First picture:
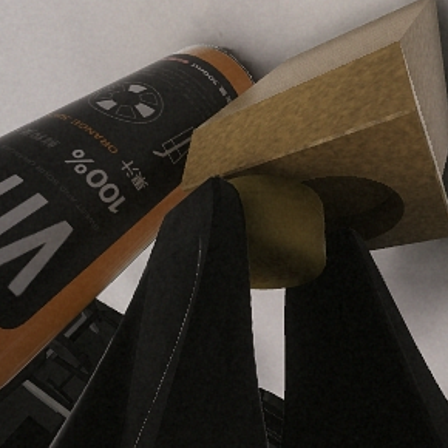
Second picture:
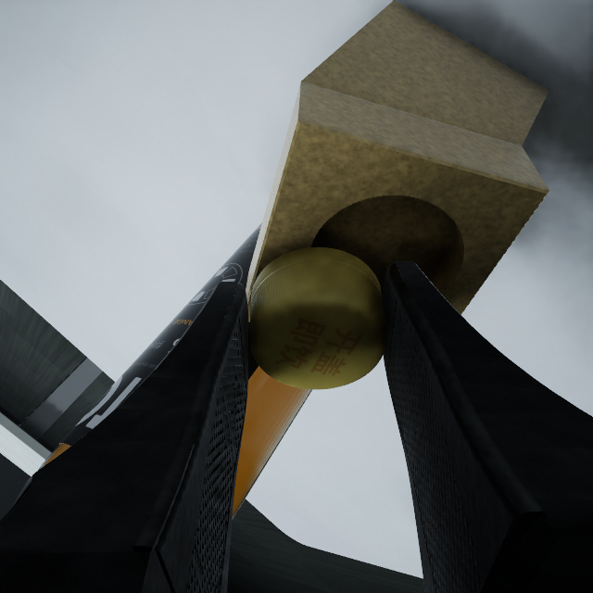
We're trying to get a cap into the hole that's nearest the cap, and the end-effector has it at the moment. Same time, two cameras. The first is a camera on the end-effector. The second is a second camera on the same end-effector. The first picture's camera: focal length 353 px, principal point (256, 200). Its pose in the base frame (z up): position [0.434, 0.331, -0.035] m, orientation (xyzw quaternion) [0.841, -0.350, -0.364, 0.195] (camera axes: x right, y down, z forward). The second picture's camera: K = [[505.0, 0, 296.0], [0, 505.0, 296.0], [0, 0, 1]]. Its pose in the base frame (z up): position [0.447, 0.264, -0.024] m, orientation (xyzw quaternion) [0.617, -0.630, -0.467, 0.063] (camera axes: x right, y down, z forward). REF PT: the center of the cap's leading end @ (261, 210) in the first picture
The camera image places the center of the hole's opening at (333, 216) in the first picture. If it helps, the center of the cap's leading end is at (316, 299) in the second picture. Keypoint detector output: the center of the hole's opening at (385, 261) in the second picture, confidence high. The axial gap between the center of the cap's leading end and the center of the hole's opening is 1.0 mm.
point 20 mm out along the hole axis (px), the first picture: (338, 289)
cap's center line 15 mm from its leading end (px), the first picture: (261, 265)
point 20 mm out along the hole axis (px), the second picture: (394, 325)
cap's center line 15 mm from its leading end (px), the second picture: (318, 344)
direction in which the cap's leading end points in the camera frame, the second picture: [0.00, -0.66, 0.75]
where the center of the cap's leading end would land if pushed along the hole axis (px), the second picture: (316, 296)
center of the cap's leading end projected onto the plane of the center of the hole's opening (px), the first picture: (262, 207)
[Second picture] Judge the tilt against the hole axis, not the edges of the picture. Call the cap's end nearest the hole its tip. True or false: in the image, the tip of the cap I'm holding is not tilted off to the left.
False
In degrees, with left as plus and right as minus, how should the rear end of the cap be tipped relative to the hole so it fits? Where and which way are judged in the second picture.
+3°
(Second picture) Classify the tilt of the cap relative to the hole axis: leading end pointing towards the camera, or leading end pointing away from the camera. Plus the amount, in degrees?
away, 1°
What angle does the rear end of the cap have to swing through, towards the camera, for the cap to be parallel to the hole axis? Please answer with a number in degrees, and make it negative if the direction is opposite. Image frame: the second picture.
-1
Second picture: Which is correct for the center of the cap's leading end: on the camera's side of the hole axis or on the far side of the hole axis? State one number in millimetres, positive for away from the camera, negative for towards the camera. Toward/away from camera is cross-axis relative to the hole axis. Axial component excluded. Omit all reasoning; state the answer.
9.4
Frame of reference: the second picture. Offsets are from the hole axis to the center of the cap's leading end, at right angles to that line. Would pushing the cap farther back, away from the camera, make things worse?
Yes
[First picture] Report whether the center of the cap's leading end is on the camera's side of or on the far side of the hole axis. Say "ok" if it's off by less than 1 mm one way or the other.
camera's side
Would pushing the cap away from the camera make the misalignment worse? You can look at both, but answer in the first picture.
No
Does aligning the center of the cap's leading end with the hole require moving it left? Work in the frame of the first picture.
no
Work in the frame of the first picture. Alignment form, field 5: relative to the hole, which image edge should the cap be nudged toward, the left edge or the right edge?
Right edge
